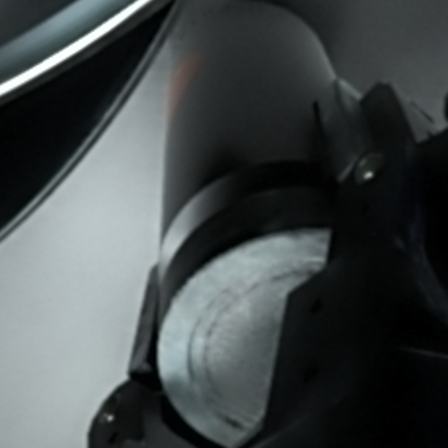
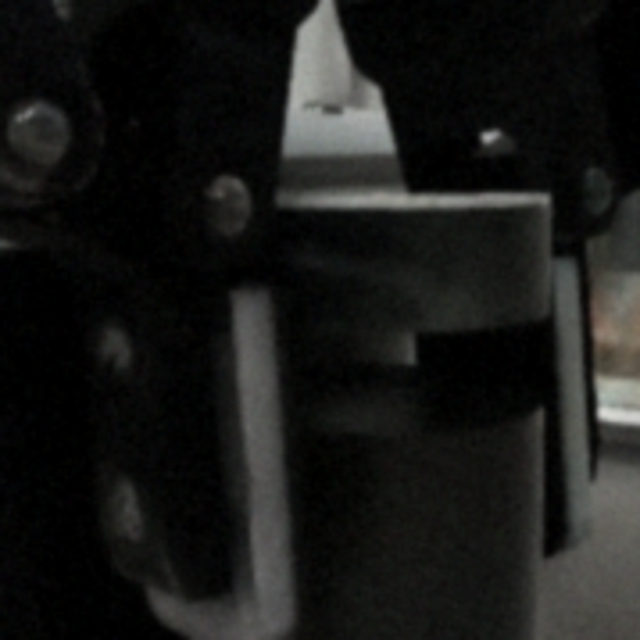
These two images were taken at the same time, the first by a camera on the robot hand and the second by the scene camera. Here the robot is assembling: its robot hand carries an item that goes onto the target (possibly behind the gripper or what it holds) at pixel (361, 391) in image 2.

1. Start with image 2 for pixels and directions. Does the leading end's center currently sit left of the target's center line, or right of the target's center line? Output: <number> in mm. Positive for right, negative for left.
0.2
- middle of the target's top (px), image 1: (285, 273)
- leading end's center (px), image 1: (293, 304)
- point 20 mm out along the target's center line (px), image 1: (299, 348)
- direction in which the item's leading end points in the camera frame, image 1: [-0.05, -0.27, 0.96]
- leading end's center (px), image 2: (363, 308)
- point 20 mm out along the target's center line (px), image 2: (361, 218)
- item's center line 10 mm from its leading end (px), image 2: (363, 221)
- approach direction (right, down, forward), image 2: [0.01, 1.00, 0.08]
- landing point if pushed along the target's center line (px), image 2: (363, 391)
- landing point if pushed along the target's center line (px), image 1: (286, 270)
